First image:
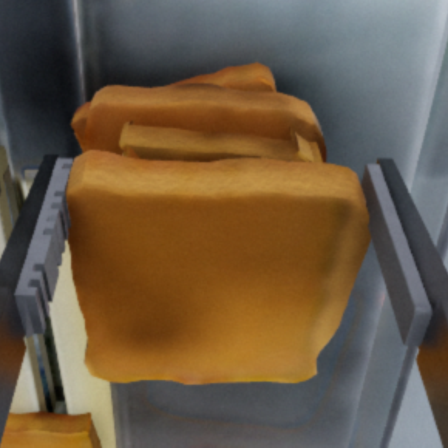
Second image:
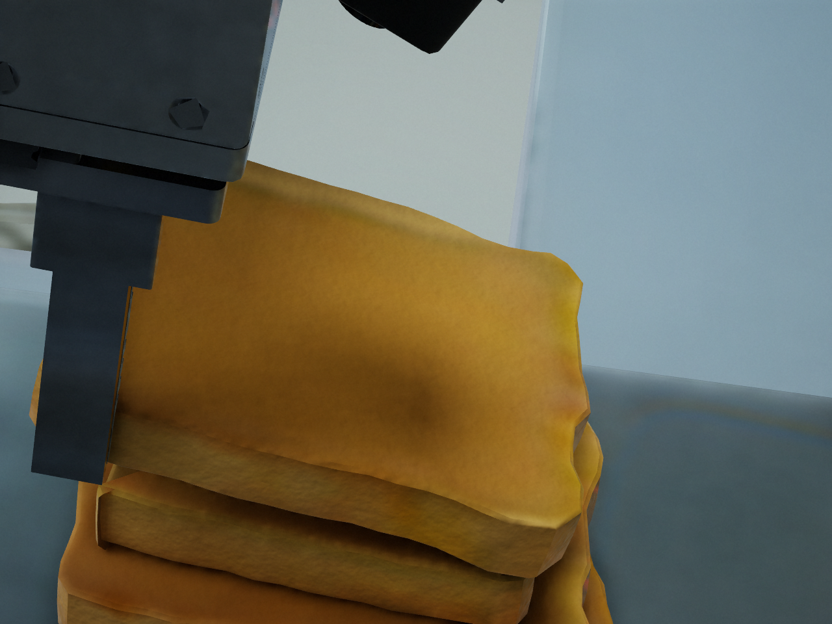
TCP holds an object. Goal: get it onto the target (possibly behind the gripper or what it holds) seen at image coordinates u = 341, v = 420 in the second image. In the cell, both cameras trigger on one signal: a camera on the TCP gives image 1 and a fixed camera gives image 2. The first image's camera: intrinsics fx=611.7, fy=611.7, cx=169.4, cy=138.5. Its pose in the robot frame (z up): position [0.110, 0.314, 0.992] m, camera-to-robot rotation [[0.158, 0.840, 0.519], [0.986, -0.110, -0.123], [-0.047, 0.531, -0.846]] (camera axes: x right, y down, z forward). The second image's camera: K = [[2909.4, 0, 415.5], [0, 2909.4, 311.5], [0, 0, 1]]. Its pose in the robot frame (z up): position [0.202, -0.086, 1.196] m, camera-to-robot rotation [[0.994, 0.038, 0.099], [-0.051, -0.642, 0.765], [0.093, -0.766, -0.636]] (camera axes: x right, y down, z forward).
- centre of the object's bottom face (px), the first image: [208, 267]
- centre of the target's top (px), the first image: [212, 251]
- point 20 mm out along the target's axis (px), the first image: [213, 300]
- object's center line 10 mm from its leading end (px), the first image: [208, 296]
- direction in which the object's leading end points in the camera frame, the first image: [0.04, -0.66, 0.75]
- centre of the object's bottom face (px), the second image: [324, 376]
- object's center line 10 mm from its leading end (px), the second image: [337, 335]
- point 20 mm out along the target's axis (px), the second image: [350, 335]
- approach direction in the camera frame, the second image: [-0.09, 0.77, 0.64]
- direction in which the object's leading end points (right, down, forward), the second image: [-0.25, 0.74, 0.63]
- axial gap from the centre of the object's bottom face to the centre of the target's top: 11 mm
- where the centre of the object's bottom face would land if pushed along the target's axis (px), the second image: [319, 422]
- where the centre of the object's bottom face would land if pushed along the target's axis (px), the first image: [208, 242]
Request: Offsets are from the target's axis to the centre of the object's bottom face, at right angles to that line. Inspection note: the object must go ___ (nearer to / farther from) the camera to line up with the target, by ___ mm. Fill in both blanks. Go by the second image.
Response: Farther from, 1 mm
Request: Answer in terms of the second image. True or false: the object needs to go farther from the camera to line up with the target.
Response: True
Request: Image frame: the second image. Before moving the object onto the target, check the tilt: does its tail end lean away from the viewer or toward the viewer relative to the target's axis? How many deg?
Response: 0 deg
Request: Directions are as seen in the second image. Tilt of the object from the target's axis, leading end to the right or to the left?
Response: left
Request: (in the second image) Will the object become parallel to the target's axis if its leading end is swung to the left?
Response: no
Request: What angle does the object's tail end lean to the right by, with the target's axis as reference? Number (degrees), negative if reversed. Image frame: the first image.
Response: 0
